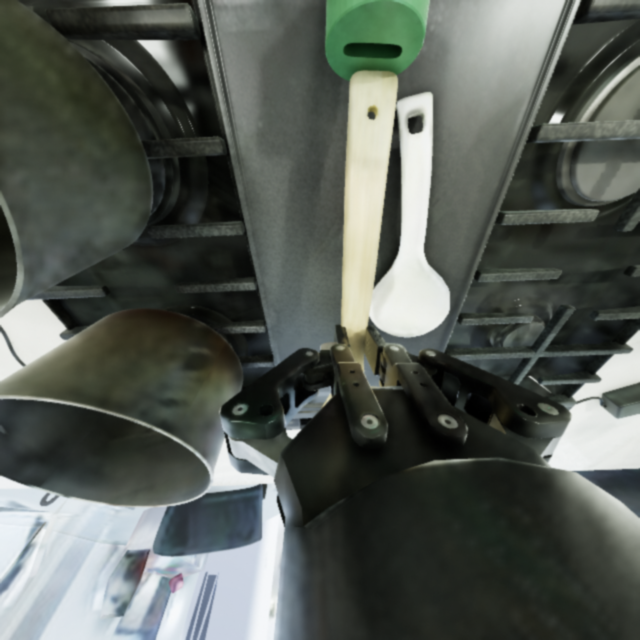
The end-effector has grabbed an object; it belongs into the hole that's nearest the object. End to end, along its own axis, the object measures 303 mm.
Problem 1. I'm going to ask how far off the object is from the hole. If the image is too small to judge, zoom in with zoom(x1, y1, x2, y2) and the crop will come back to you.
zoom(180, 0, 490, 310)
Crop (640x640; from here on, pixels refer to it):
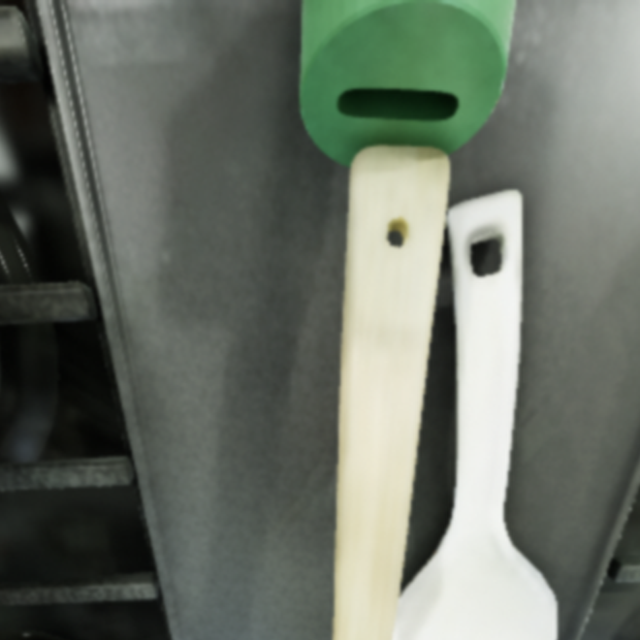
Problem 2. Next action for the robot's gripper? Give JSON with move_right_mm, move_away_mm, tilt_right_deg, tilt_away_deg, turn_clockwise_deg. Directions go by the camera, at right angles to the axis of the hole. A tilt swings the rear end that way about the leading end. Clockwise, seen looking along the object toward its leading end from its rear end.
{"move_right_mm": -1.8, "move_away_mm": -12.5, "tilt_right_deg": -1, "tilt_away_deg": 1, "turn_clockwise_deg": 0}
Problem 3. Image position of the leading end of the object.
[401, 153]
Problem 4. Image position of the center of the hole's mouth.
[397, 104]
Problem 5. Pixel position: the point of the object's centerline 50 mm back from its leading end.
[386, 373]
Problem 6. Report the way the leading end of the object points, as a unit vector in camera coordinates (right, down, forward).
[0.01, -0.95, -0.31]
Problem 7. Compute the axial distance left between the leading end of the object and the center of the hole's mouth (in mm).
1.8 mm
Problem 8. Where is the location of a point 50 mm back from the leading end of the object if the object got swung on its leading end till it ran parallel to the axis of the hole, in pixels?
[382, 374]
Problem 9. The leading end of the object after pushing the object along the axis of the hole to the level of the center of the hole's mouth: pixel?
[402, 144]
